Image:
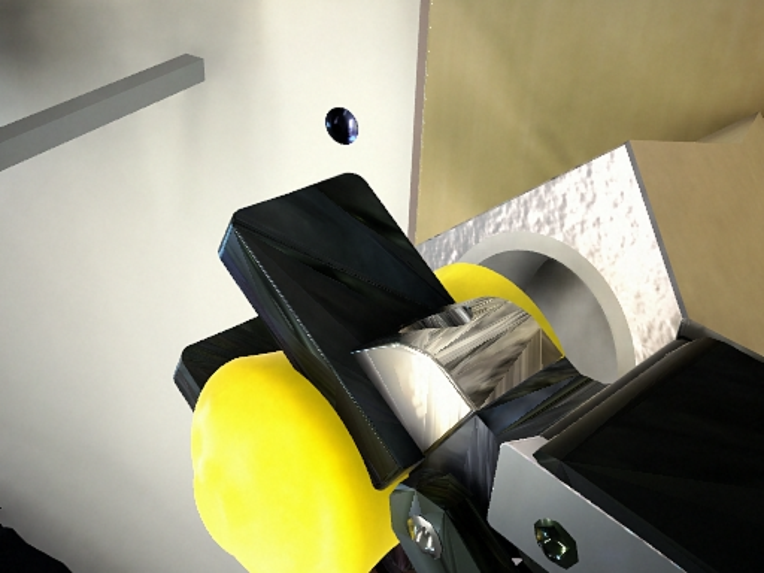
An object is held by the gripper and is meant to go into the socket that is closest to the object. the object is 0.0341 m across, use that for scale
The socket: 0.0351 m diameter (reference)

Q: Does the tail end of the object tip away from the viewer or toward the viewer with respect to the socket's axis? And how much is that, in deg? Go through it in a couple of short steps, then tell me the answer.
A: If it were straight, the object would be seen about 42° from end-on
It's seen about 51° from end-on
Its tail end leans 51 - 42 = 9° away from the viewer, so its leading end points toward the viewer
So: away, 9 deg
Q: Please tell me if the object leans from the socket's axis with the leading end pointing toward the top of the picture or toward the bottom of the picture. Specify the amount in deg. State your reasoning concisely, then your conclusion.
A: Leading end at (487, 365)
30 mm back along its center line: (336, 447)
If it were straight, that would be at (339, 403)
The difference has a component of 42.5 px toward the bottom of the picture
At about 7.57 px/mm, that's 42.5 / 7.57 = 5.6 mm
Its tail end leans asin(5.6 / 30) = 11° that way, so its leading end points toward the top of the picture
So: up, 11 deg
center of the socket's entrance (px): (522, 356)
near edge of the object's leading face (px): (565, 348)
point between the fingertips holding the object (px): (254, 275)
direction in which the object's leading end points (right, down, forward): [0.76, -0.31, 0.57]
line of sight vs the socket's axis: 39 deg
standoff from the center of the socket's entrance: 9.5 mm
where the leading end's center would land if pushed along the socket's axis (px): (525, 356)
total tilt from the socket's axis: 13 deg
